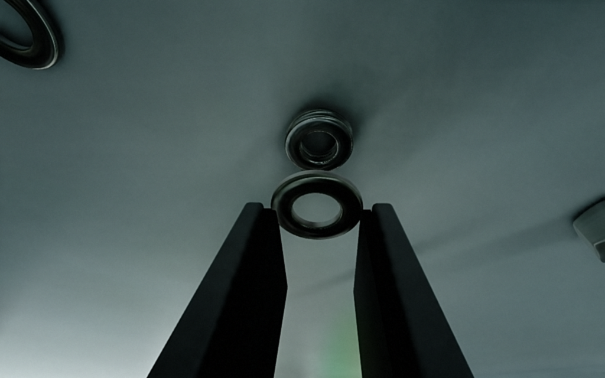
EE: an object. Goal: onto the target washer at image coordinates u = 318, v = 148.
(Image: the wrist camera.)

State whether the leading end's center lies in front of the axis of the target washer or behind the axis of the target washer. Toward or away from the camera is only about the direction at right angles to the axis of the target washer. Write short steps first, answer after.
Leading end at (316, 205), target washer at (318, 148)
Gap along the axis ≈ 22.3 mm
Pushed straight on, it lands at (316, 146)
Its miss has a component of 1.9 px toward the viewer
Scale that way ≈ 2.91 px/mm
Offset = 1.9 / 2.91 = 0.7 mm
Final answer: In front

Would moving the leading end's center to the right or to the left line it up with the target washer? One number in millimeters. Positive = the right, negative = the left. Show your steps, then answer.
Leading end at (316, 205), target washer at (318, 148)
Gap along the axis ≈ 22.3 mm
Pushed straight on, it lands at (316, 146)
Its miss has a component of 1.9 px to the left
Scale that way ≈ 3.52 px/mm
Offset = 1.9 / 3.52 = 0.5 mm
Final answer: 0.5

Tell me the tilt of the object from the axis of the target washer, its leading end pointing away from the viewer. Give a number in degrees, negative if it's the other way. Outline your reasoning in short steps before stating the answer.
Leading end at (316, 205)
10 mm back along its center line: (314, 243)
If it were straight, that would be at (316, 245)
The difference has a component of 2.2 px toward the viewer
At about 2.89 px/mm, that's 2.2 / 2.89 = 0.8 mm
Its back end leans asin(0.8 / 10) = 5° that way, so its leading end points away from the viewer
Final answer: 5

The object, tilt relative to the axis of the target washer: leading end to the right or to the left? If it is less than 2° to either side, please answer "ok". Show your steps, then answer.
Leading end at (316, 205)
10 mm back along its center line: (314, 243)
If it were straight, that would be at (316, 245)
The difference has a component of 1.3 px to the left
At about 5.32 px/mm, that's 1.3 / 5.32 = 0.2 mm
Its back end leans asin(0.2 / 10) = 1° that way, so its leading end points to the right
Final answer: ok

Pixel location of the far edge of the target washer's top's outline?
(318, 174)

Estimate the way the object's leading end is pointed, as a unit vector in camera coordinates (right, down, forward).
[0.07, -0.65, 0.75]

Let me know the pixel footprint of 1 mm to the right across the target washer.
3.5
